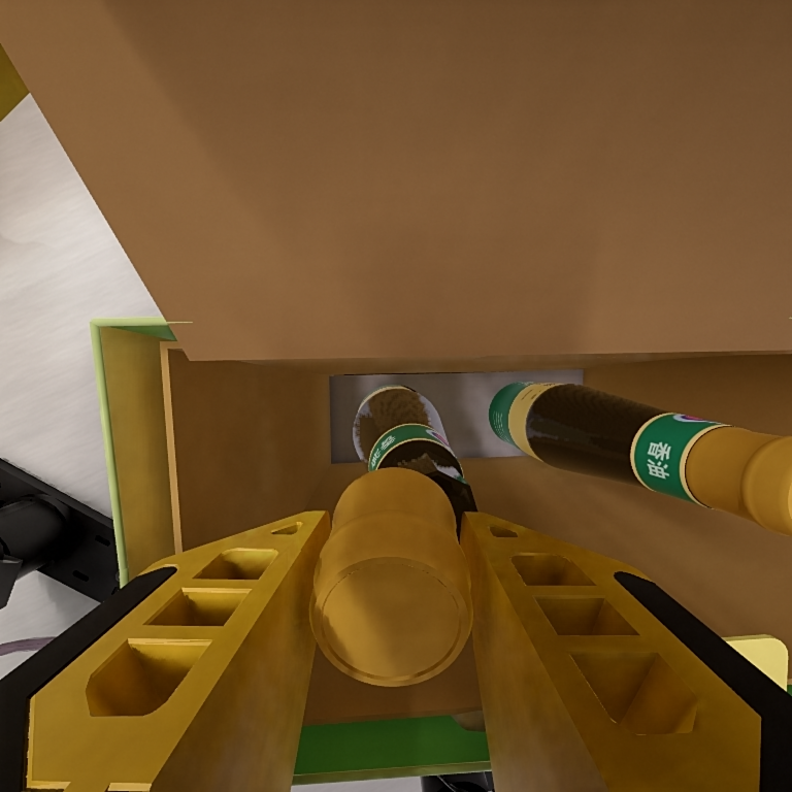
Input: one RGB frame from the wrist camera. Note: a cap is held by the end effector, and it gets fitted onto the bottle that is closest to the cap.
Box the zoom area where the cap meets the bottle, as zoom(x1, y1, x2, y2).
zoom(170, 440, 450, 720)
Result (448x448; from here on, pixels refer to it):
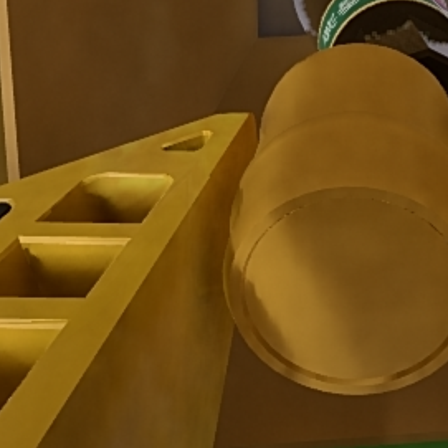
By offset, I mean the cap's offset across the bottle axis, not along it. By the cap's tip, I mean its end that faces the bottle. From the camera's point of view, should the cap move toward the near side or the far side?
Toward the far side.
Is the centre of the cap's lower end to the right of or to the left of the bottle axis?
left
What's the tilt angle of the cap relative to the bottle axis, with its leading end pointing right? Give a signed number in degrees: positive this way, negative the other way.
7
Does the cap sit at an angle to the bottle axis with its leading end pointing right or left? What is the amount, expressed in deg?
right, 7°
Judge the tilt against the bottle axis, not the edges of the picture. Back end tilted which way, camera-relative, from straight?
Away from the camera.
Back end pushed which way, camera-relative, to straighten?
Toward the camera.
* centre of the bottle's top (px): (421, 124)
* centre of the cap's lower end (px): (359, 132)
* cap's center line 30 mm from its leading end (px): (354, 269)
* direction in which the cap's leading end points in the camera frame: [0.02, -0.23, 0.97]
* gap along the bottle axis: 4 mm
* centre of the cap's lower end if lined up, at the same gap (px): (425, 133)
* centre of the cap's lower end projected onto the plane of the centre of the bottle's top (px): (357, 123)
